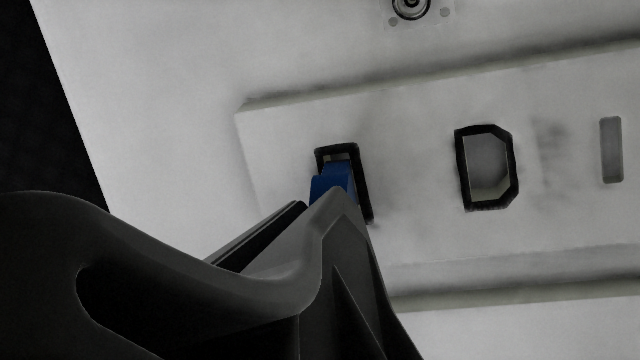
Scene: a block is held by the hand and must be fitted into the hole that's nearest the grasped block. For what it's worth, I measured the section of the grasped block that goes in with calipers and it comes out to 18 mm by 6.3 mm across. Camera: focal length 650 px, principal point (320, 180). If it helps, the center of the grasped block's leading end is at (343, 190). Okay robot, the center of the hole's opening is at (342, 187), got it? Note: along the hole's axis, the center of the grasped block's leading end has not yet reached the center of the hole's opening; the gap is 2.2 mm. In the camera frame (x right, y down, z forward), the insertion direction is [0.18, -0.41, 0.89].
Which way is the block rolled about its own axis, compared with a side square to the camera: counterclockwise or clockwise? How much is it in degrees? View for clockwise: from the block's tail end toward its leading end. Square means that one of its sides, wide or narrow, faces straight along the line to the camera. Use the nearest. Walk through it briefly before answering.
Across its leading end, its midline runs from (331, 191) to (355, 189)
Square to the camera, that would run from (331, 187) to (355, 193)
So it's rolled about 23° counterclockwise
Answer: counterclockwise, 23°

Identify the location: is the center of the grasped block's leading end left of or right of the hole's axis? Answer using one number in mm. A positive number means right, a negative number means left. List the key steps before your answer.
Leading end at (343, 190), hole at (342, 187)
Gap along the axis ≈ 2.2 mm
Pushed straight in, it lands at (344, 187)
Its miss has a component of 1.7 px right
Scale that way ≈ 3.8 px/mm
Offset = 1.7 / 3.8 = 0.4 mm
Answer: 0.4

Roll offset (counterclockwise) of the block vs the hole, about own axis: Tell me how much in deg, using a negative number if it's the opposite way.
-3

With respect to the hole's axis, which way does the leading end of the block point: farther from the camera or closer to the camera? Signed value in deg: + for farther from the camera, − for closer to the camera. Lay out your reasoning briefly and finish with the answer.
If it were straight, the block would be seen about 27° from end-on
It's seen about 30° from end-on
Its tail end leans 30 - 27 = 3° farther from the camera, so its leading end points closer to the camera
Answer: -3
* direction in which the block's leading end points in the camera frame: [0.16, -0.47, 0.87]
